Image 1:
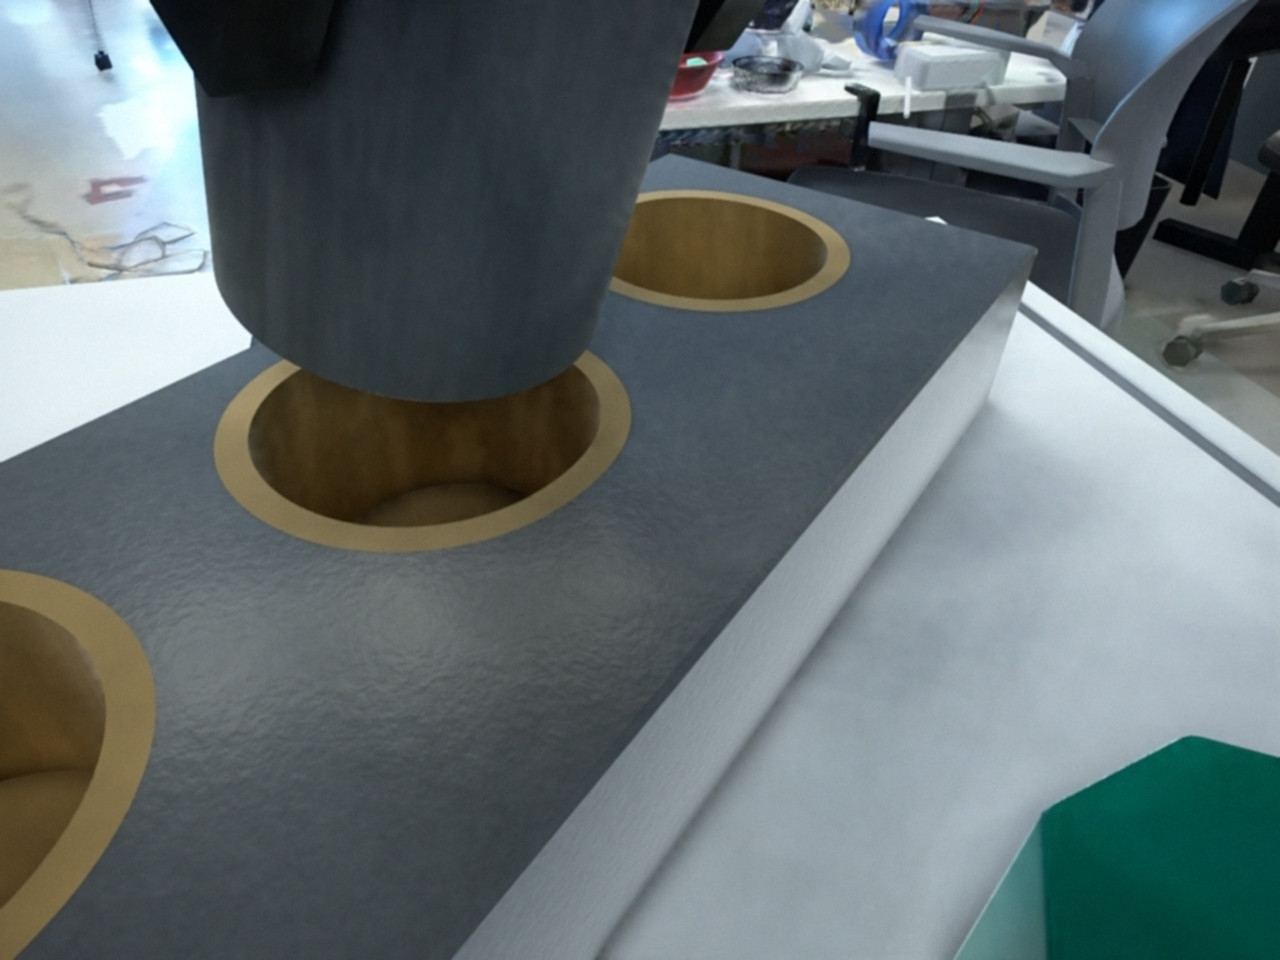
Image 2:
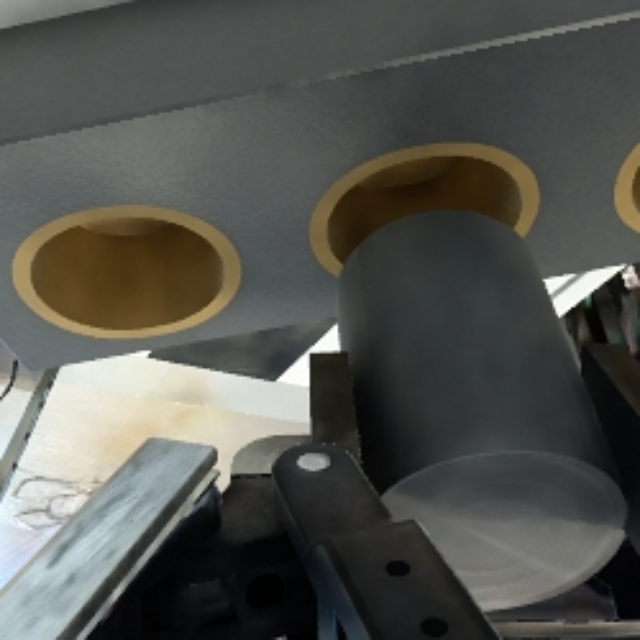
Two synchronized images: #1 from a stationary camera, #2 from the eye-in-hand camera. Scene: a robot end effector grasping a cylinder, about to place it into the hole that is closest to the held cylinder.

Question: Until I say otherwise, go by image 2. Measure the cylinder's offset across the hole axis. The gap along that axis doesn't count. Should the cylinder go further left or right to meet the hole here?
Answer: right
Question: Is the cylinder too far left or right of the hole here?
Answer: left
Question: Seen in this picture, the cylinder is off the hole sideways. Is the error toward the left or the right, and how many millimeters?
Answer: Toward the left, 0.7 mm
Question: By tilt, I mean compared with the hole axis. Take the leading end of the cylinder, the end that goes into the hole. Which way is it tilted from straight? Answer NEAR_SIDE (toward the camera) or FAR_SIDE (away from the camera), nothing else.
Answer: FAR_SIDE
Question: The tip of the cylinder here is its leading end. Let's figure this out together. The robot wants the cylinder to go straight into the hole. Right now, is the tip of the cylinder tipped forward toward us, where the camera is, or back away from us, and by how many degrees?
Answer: Back away from us, 16 degrees.
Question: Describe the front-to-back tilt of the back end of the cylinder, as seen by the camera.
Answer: Leaning toward the camera
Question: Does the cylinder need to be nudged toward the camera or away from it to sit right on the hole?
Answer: Away from it
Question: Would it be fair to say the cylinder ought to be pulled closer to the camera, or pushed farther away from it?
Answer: pushed
